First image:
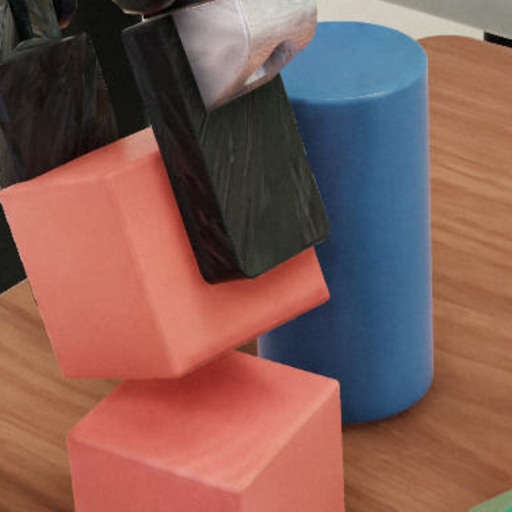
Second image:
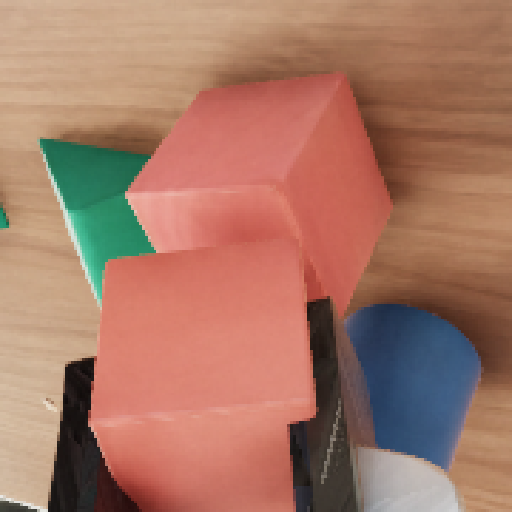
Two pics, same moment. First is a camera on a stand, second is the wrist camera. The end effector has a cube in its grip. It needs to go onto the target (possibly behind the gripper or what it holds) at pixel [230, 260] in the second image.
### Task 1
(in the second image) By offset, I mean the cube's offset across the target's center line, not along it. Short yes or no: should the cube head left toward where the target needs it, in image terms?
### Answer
Yes
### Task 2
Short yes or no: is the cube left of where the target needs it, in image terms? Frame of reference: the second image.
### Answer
No
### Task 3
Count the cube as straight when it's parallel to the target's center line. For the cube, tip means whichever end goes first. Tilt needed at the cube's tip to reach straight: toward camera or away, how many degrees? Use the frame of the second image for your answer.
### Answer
Toward, 10°
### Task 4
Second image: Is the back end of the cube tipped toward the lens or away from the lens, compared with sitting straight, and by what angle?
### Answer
Toward the lens, 10°
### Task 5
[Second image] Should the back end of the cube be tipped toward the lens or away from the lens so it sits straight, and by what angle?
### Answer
Away from the lens, 10°
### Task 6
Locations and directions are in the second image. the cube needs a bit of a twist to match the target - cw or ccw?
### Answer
ccw
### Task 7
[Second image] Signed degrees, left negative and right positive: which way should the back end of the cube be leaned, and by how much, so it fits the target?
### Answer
-23°
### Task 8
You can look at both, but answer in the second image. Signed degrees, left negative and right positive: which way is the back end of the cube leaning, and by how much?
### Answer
+23°
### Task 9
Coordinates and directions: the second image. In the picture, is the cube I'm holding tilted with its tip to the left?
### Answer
Yes
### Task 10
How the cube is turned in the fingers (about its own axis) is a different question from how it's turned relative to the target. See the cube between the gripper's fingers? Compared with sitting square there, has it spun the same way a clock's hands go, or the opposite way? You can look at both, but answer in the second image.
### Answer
It has spun the same way as a clock's hands, by 12°.
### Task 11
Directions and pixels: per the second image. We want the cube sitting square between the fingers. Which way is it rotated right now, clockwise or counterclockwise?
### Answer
Right now it's rotated clockwise, by 12°.
